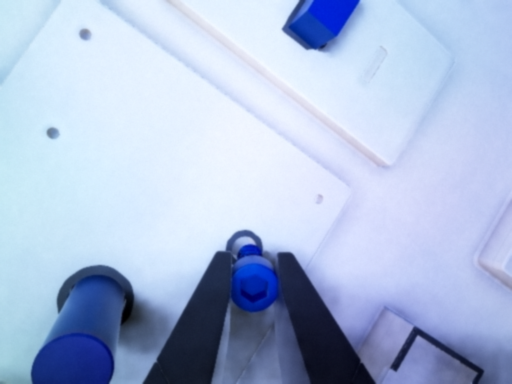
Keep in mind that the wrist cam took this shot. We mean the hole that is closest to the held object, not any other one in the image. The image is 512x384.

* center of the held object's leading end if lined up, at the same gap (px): [250, 255]
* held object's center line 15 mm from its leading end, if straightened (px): [263, 268]
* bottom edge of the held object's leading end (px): [249, 268]
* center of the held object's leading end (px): [249, 256]
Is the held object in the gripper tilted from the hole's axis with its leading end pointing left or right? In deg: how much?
13° right
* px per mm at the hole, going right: 2.9
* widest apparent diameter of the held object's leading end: 25 px
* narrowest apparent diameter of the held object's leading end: 24 px
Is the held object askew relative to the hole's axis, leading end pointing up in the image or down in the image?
up
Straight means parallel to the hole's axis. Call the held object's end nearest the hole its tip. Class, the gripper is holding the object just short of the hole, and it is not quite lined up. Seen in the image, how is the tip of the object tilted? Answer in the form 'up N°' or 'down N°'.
up 2°
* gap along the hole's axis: 8.0 mm
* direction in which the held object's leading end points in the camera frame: [-0.05, -0.12, 0.99]
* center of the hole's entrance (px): [244, 249]
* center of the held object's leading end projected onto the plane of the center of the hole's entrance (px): [243, 250]
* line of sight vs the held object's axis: 16°
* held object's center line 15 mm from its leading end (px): [251, 271]
